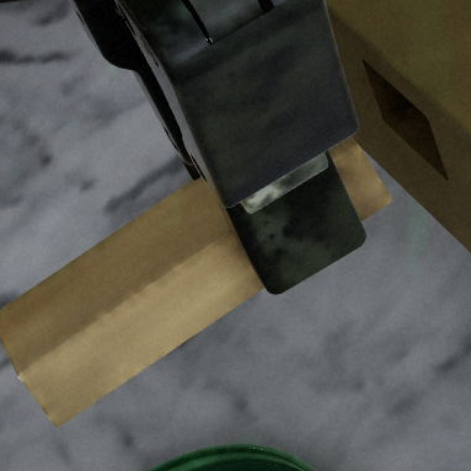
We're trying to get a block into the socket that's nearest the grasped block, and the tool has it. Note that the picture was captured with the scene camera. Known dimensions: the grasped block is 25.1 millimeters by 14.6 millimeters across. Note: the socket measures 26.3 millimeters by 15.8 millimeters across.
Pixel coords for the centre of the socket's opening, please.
[404, 119]
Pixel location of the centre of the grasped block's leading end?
[354, 147]
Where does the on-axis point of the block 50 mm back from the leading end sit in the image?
[134, 295]
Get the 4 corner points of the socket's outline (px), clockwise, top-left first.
[361, 57], [427, 117], [449, 182], [383, 121]
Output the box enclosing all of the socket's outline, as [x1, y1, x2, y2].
[361, 57, 449, 182]
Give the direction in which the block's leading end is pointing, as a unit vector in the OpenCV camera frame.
[0.83, -0.56, 0.02]
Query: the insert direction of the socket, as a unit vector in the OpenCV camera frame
[0.85, -0.49, 0.19]
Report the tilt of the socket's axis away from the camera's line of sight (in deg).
75.8 degrees
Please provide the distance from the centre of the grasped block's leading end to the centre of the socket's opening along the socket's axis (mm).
10 mm
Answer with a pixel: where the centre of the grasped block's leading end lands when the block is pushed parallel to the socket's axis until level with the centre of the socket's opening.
[399, 121]
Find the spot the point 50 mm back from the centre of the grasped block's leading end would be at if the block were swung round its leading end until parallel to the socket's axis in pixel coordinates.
[126, 277]
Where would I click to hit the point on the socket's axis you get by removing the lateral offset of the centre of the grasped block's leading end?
[359, 145]
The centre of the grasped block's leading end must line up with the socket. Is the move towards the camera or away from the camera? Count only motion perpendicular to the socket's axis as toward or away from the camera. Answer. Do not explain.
Towards
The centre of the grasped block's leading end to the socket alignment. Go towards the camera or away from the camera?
Towards
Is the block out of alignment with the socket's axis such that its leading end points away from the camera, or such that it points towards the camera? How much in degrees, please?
Towards, 9.5 degrees
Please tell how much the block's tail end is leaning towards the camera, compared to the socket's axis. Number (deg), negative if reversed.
-9.5
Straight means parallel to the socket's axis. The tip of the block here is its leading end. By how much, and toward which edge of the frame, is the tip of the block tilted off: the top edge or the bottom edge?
4.5° toward the top edge
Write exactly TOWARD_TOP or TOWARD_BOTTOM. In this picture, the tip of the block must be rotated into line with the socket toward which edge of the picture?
TOWARD_BOTTOM
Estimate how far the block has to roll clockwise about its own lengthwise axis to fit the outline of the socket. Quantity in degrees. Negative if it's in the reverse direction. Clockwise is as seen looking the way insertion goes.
8.8
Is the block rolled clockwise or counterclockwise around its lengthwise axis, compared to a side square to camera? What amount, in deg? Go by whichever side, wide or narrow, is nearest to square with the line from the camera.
Clockwise, 29.4 degrees
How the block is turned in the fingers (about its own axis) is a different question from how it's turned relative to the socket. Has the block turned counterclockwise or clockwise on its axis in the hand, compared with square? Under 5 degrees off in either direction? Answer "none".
Counterclockwise
